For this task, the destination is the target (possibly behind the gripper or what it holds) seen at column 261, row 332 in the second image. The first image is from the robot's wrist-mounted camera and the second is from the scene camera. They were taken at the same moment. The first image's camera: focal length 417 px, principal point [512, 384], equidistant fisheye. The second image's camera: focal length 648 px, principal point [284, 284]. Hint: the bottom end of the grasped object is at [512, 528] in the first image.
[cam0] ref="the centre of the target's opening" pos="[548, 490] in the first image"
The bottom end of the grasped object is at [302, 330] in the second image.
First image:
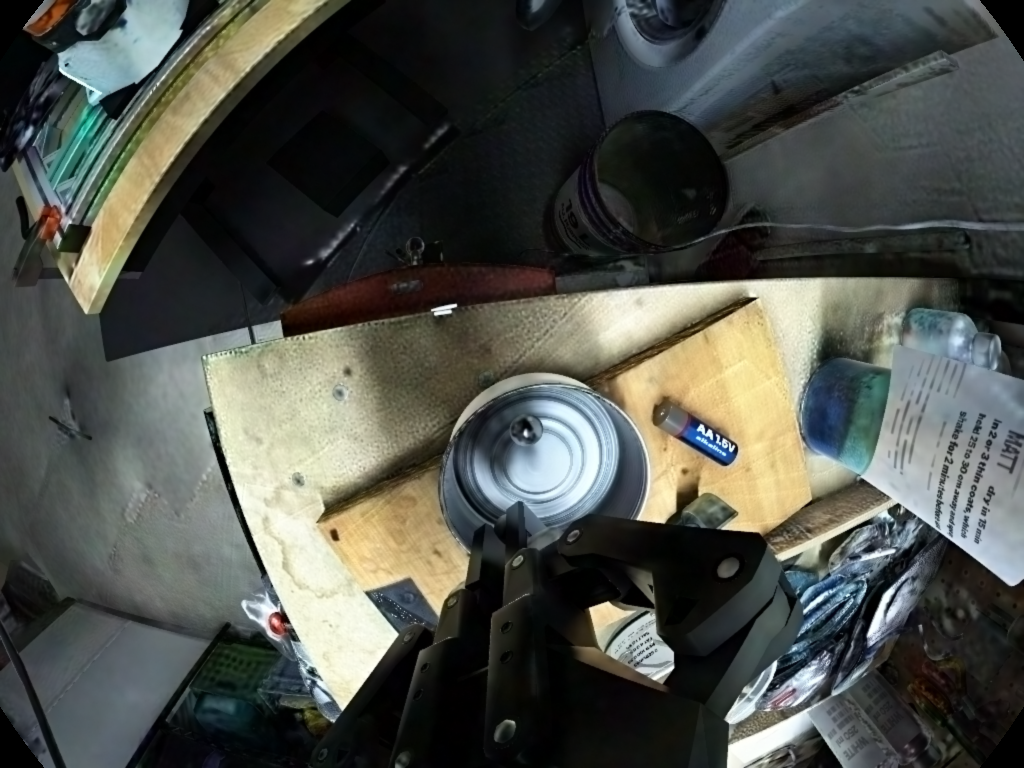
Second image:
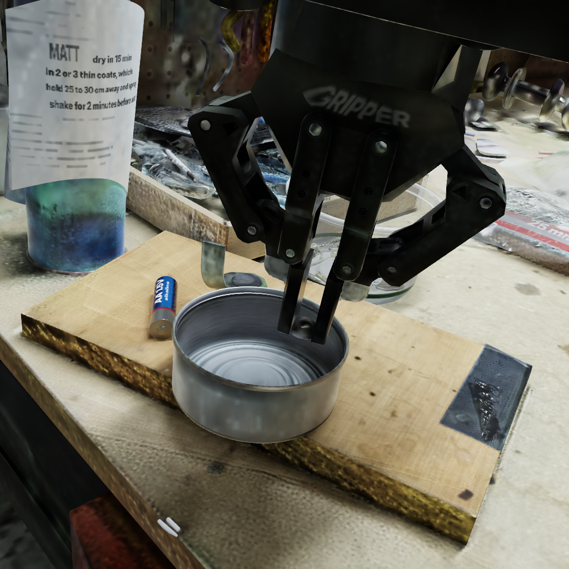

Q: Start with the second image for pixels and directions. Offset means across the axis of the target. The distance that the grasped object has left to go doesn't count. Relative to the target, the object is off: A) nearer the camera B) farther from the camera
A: A
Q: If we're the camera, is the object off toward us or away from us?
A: toward us
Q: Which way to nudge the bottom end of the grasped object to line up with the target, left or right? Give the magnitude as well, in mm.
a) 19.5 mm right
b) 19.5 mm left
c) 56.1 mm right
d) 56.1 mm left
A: b
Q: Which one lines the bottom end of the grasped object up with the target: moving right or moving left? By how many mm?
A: left, 19.5 mm
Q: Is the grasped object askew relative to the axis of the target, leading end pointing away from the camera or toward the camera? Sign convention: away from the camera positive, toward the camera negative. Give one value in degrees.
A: +3
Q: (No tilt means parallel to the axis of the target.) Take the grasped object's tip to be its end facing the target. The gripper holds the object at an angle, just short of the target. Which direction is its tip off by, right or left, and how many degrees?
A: Left, 4 degrees
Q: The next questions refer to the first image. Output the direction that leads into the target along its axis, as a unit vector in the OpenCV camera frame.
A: [-0.08, -0.19, 0.98]
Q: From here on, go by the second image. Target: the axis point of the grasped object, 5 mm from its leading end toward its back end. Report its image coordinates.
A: [304, 322]
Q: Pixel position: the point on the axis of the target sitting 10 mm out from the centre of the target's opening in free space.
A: [263, 314]
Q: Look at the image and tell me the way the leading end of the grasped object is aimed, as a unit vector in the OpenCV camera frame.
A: [-0.19, 0.83, 0.52]
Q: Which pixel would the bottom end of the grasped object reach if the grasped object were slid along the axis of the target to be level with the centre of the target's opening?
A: [301, 340]
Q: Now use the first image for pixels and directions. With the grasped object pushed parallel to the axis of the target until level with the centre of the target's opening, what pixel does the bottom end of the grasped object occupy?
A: [511, 521]
